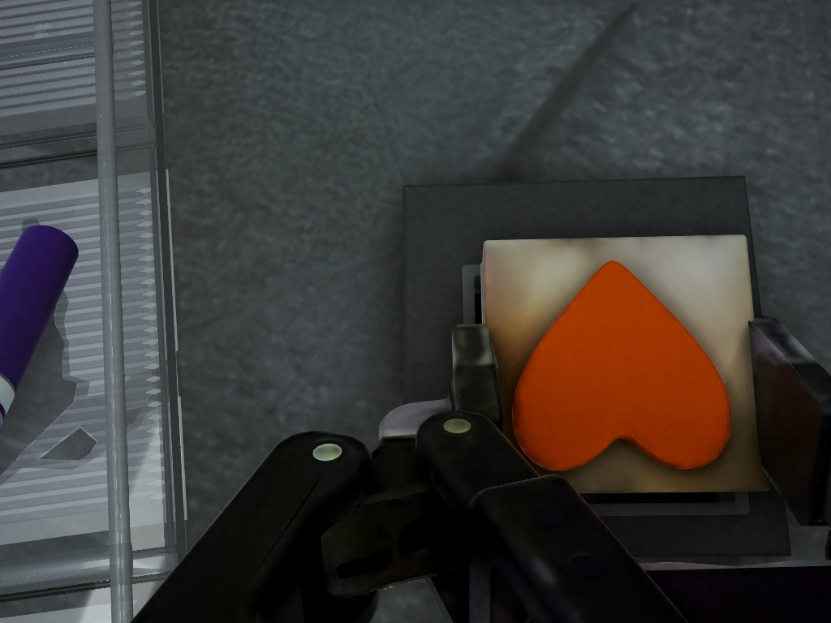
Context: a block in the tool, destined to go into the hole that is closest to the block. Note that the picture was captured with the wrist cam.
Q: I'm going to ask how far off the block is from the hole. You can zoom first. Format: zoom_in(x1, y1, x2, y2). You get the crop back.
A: zoom_in(330, 123, 830, 623)
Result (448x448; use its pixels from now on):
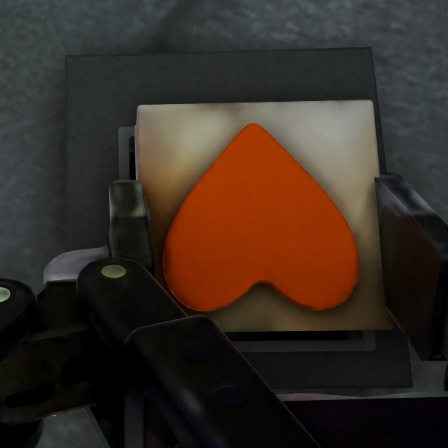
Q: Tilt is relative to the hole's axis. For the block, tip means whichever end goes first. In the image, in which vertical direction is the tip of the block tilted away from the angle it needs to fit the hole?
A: Up
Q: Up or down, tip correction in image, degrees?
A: Down 4°
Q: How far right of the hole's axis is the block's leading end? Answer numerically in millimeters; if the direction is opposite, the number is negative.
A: 0.1
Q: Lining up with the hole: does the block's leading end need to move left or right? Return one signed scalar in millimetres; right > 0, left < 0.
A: -0.1
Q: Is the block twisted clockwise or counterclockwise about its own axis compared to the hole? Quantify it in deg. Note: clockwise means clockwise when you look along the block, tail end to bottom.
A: 0°
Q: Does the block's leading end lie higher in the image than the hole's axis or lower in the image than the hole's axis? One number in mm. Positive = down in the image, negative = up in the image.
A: -0.7
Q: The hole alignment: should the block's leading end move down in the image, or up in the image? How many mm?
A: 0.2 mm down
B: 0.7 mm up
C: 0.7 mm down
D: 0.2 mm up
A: C
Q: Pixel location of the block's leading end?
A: (246, 224)
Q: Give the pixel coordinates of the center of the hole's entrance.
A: (241, 233)
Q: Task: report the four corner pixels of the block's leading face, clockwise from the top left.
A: (134, 126), (347, 121), (365, 330), (140, 332)
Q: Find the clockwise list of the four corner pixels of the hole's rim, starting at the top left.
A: (128, 136), (341, 131), (363, 339), (134, 342)
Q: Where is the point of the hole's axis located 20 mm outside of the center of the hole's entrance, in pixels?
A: (255, 215)
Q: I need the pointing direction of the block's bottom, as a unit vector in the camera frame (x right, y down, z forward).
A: [0.04, 0.21, 0.98]
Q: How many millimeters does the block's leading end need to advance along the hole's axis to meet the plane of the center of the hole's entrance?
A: Can't tell exactly from nearly end-on: roughly 2 to 22 mm. A look from the side would settle it.
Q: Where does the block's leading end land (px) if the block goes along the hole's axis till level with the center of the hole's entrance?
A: (241, 230)
